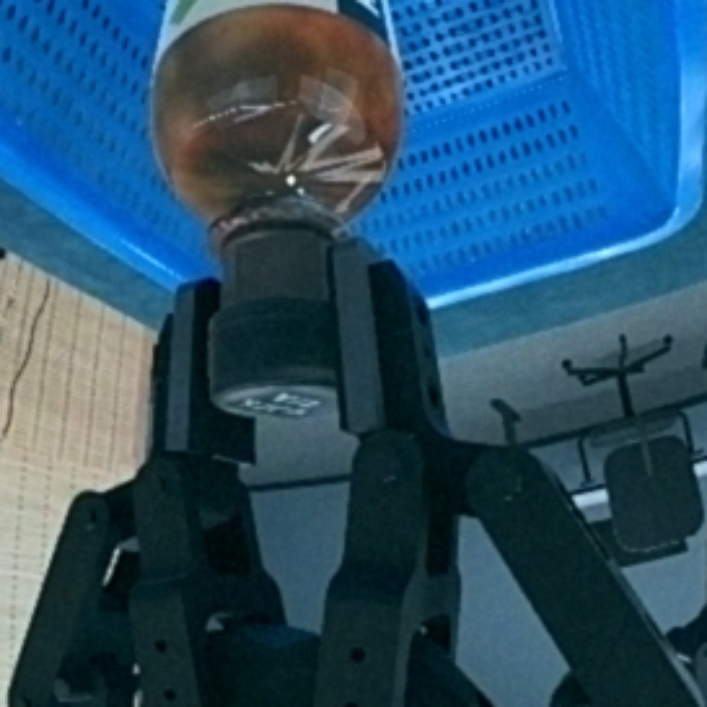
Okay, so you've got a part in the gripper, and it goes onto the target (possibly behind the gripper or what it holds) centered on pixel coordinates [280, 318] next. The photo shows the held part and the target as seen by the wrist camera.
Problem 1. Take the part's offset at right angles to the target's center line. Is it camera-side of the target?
Yes.
